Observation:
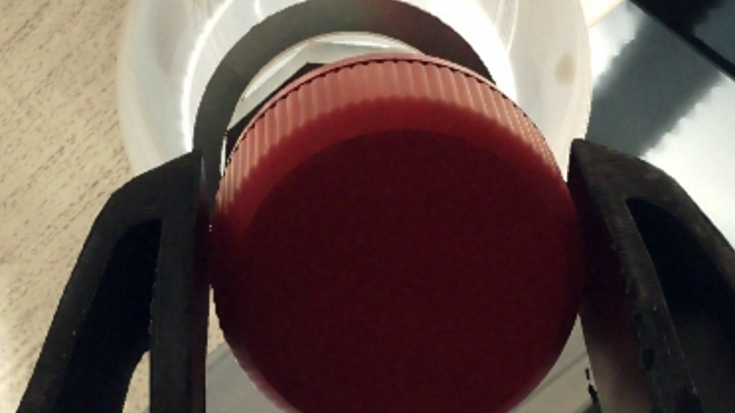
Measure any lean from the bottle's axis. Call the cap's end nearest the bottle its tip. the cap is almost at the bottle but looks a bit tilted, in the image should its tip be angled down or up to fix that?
its tip should be angled down.
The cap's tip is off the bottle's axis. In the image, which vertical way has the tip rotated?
Up
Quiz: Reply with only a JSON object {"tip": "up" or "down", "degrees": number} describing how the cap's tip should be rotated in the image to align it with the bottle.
{"tip": "down", "degrees": 3.2}
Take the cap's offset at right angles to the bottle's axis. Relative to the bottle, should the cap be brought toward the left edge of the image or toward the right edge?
It should be brought toward the left edge.
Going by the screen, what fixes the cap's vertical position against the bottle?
Bring it higher
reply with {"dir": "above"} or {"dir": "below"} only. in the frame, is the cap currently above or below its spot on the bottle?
{"dir": "below"}
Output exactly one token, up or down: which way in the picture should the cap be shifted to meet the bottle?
up
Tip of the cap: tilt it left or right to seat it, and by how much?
Right by 2.3°
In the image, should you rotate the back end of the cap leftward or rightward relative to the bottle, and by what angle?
Leftward, 2.3°
